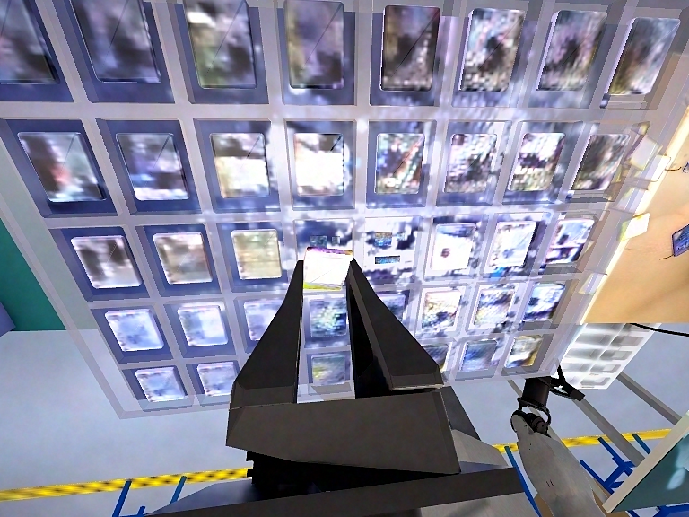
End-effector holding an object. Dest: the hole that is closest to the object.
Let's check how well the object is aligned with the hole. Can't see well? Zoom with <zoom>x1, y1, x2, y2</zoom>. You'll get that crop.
<zoom>250, 200, 380, 330</zoom>
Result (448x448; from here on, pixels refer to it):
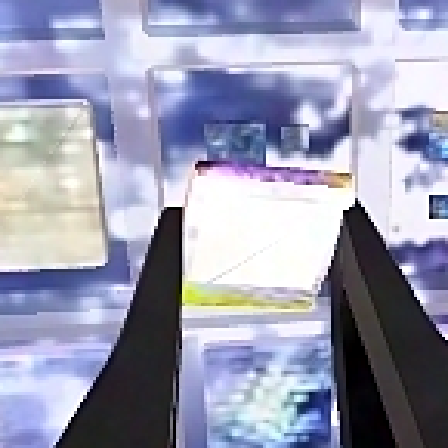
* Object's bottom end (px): [256, 228]
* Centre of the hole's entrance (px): [258, 191]
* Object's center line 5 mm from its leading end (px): [258, 251]
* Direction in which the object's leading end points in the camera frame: [-0.11, -0.74, 0.67]
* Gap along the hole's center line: 11.0 mm
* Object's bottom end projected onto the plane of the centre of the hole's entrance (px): [254, 201]
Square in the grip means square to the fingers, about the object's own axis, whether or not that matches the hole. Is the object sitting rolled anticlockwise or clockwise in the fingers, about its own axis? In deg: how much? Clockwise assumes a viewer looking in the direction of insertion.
7° clockwise
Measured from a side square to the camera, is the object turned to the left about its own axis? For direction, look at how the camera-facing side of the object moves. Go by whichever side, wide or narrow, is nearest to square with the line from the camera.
No
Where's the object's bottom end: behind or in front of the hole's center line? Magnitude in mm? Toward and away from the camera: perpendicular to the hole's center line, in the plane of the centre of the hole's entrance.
1.9 mm behind
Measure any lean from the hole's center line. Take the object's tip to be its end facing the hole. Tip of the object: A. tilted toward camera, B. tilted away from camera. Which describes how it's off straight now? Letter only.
A
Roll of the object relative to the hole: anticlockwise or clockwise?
Clockwise
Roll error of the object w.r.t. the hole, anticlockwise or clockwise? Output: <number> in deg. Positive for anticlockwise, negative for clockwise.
-11
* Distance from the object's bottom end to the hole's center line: 2.1 mm
